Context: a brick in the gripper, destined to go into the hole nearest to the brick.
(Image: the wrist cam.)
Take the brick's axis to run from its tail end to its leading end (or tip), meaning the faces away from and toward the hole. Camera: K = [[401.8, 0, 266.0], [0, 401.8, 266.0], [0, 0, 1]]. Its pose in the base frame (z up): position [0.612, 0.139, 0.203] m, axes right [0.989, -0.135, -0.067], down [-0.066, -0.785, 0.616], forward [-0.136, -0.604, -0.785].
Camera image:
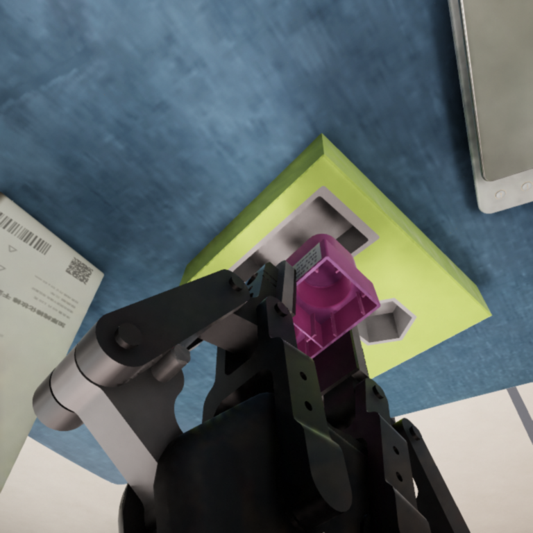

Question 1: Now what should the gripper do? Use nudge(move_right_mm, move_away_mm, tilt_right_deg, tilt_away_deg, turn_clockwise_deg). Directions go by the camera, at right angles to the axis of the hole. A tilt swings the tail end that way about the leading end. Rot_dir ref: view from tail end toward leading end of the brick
nudge(-0.5, -0.4, 0, 12, 0)
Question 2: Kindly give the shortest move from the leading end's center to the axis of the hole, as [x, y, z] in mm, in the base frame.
[-0.5, 0.5, 0.0]
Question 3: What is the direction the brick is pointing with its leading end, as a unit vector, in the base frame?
[-0.03, -0.21, -0.98]
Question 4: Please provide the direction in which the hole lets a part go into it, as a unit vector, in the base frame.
[0.00, 0.00, -1.00]
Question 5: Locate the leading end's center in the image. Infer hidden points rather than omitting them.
(298, 284)
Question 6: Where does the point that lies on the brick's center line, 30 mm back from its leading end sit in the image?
(298, 317)
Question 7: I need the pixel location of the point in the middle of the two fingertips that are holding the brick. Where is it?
(304, 312)
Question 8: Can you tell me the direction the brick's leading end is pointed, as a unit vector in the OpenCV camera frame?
[0.07, -0.43, 0.90]
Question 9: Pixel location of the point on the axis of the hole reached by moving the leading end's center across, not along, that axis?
(297, 283)
